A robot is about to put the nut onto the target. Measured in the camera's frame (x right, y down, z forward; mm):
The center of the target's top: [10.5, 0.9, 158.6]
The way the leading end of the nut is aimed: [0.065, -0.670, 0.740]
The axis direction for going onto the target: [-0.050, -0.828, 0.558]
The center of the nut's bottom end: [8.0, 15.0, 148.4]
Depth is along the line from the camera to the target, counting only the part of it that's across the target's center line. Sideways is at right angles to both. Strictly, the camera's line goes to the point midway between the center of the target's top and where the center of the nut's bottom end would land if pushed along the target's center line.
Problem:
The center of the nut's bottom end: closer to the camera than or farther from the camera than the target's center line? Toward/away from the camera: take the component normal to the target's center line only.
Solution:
closer

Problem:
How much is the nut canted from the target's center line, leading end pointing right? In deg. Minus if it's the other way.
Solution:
5

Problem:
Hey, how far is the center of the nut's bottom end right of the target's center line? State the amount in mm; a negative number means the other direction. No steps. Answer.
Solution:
-3.3

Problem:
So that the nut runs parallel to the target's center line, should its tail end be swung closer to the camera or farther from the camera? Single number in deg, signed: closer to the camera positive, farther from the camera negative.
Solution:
-14
